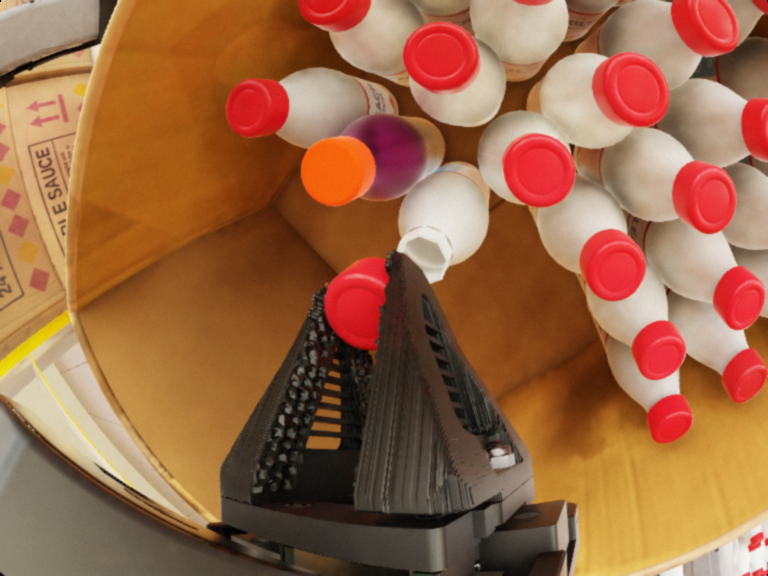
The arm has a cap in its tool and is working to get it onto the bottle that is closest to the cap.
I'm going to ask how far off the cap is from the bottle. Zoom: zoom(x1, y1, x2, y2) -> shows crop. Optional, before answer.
zoom(340, 190, 500, 350)
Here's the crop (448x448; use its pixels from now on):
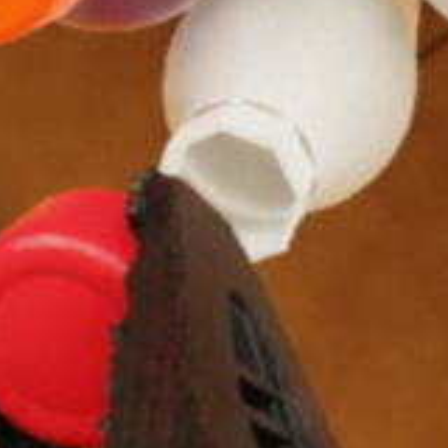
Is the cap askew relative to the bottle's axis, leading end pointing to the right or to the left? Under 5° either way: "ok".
ok
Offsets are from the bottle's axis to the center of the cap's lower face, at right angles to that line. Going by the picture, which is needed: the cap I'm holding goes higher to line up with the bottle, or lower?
higher
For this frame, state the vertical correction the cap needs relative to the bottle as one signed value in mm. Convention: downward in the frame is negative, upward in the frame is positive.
+2.9 mm
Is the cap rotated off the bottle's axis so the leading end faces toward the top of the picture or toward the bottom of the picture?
down
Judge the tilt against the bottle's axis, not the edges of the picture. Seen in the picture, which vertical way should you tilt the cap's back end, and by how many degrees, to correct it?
Down, 4°
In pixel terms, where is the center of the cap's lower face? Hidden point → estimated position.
[104, 299]
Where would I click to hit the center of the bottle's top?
[227, 197]
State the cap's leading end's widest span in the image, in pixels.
231
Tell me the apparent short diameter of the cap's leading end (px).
194
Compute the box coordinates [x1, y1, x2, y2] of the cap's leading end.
[1, 188, 216, 400]
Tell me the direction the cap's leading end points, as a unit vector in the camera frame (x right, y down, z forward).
[0.34, -0.37, 0.86]
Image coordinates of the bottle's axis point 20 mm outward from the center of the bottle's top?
[195, 254]
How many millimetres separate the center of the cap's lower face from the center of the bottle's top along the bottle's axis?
30.1 mm
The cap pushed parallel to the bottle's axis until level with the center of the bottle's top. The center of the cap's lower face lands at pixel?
[167, 207]
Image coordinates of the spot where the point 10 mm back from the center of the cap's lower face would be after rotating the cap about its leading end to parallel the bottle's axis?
[77, 339]
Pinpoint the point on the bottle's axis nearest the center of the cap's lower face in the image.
[175, 290]
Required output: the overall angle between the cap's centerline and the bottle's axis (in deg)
5
